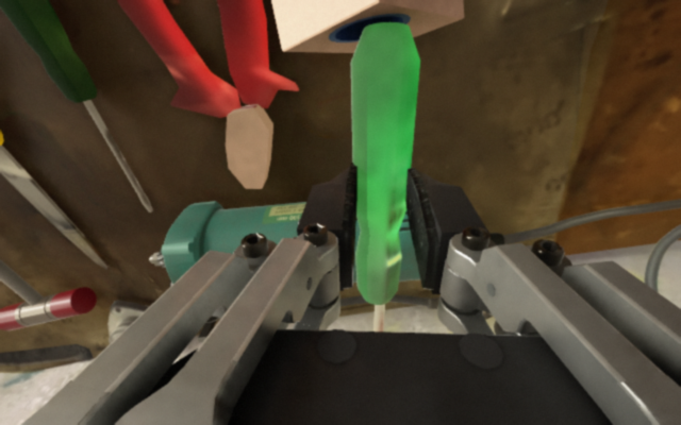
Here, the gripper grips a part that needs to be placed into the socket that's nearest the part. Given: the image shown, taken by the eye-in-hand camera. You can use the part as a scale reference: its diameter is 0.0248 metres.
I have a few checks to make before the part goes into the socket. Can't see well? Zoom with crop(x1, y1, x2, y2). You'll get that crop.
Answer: crop(290, 0, 610, 320)
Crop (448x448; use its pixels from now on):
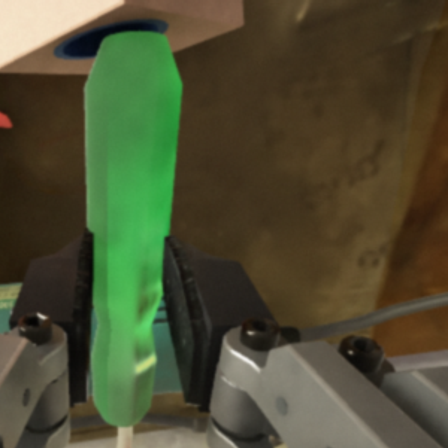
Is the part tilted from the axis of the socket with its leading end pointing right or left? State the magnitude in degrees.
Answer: 10° right
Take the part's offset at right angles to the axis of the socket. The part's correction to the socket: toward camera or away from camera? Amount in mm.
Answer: Away from camera, 8.3 mm.
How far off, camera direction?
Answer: 8.3 mm too close to the camera.
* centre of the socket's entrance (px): (109, 41)
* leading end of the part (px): (134, 39)
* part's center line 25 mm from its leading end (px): (130, 144)
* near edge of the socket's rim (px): (106, 27)
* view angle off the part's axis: 77°
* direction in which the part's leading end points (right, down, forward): [0.00, -0.95, -0.30]
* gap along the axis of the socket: 2.9 mm
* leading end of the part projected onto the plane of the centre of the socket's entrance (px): (132, 26)
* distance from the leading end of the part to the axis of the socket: 10.4 mm
